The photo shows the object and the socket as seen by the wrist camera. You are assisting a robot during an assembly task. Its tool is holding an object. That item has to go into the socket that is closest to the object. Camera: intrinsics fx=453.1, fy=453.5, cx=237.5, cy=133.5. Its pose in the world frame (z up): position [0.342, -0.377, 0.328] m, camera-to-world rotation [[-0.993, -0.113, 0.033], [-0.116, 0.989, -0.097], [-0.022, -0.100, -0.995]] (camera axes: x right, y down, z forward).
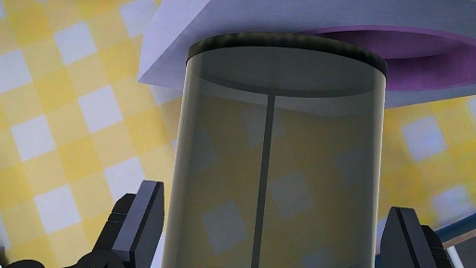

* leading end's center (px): (285, 65)
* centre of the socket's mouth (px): (374, 65)
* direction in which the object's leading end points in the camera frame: [0.10, -0.99, 0.11]
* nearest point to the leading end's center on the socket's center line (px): (374, 71)
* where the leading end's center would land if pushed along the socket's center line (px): (285, 59)
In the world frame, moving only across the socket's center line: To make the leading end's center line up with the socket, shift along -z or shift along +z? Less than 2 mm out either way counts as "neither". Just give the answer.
+z
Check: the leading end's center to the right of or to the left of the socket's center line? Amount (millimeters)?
left, 36 mm
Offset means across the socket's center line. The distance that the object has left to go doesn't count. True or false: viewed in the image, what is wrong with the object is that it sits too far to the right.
False
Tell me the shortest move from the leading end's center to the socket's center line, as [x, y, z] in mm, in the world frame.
[-35.8, 0.0, 5.2]
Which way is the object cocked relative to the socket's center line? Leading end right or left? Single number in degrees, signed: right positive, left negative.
-0.7
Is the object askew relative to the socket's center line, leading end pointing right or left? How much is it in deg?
left, 0.7°
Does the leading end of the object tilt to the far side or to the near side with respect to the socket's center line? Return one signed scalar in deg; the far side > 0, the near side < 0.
+0.3
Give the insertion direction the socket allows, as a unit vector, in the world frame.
[0.00, -1.00, 0.00]
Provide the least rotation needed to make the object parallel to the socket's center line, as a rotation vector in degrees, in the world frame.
[0, 0, -1]
